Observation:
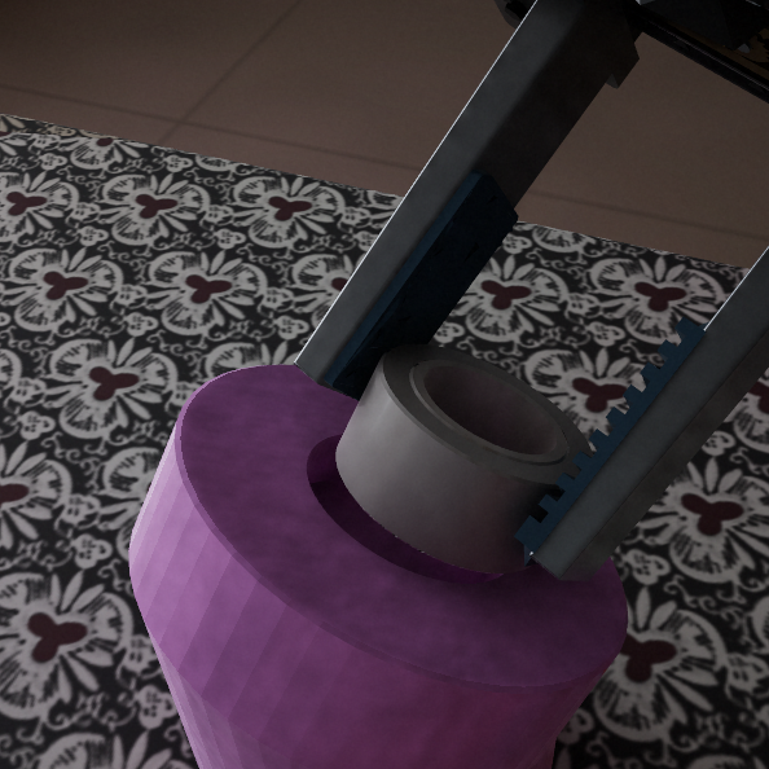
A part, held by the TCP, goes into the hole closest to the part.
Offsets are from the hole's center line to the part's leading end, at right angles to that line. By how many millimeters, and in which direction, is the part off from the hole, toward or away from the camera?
1.2 mm toward the camera
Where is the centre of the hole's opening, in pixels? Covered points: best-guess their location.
(412, 503)
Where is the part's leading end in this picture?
(440, 496)
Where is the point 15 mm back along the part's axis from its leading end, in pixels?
(480, 427)
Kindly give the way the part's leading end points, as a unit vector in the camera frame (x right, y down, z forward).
[-0.41, 0.78, 0.47]
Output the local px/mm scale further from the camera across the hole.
2.8
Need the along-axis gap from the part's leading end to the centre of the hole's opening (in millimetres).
4.6 mm
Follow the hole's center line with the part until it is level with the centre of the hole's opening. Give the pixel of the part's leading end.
(429, 516)
